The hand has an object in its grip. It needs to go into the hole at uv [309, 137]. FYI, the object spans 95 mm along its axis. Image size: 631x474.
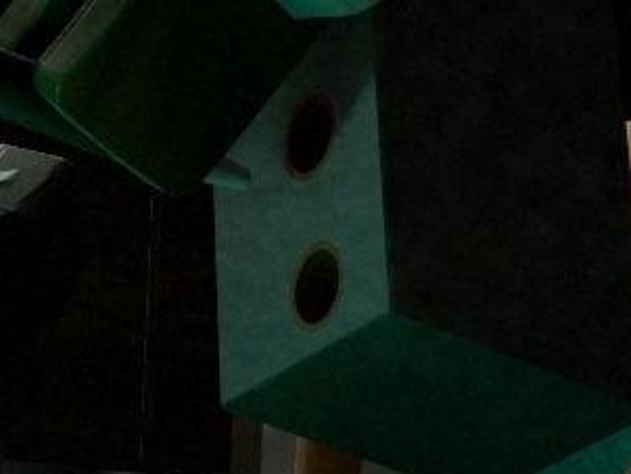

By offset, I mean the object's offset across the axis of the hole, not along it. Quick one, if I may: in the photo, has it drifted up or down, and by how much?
Down, 6.9 mm

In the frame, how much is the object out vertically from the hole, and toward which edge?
6.9 mm, toward the bottom edge
